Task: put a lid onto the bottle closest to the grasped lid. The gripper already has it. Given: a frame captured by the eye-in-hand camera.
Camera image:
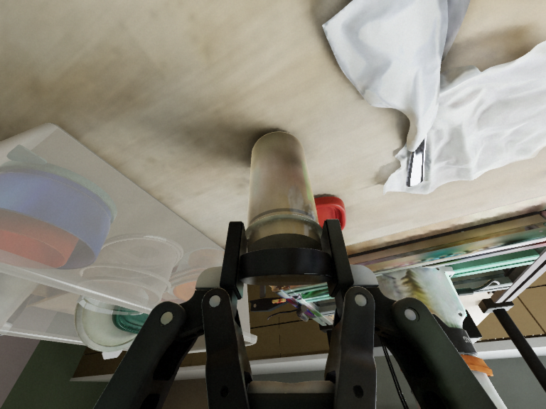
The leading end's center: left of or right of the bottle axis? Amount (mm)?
0.3 mm left
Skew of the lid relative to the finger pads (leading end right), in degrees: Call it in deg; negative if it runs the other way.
0.2
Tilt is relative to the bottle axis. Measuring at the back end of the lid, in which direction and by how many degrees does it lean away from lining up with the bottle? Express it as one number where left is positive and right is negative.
+1.7°
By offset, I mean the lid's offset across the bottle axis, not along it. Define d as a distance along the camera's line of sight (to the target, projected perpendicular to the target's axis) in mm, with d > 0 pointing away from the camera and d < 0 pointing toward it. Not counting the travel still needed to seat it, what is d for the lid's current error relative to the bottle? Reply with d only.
-8.1
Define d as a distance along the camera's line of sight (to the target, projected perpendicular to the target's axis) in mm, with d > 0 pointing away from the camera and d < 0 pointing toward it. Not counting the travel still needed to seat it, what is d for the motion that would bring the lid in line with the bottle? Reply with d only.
8.1
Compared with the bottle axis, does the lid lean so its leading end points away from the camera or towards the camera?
Towards
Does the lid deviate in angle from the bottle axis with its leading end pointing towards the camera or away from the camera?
Towards
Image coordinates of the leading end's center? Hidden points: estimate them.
(284, 259)
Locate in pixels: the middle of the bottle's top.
(284, 254)
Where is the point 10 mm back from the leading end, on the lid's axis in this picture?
(285, 278)
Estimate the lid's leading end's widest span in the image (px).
92
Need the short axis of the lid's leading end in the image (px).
20
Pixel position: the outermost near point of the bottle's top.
(283, 233)
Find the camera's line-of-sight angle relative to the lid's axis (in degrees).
78.1
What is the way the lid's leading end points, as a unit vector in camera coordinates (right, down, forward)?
[-0.01, -0.90, 0.44]
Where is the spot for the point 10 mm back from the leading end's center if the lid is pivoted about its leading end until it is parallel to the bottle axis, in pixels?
(285, 276)
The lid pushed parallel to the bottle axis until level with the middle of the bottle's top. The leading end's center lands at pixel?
(283, 247)
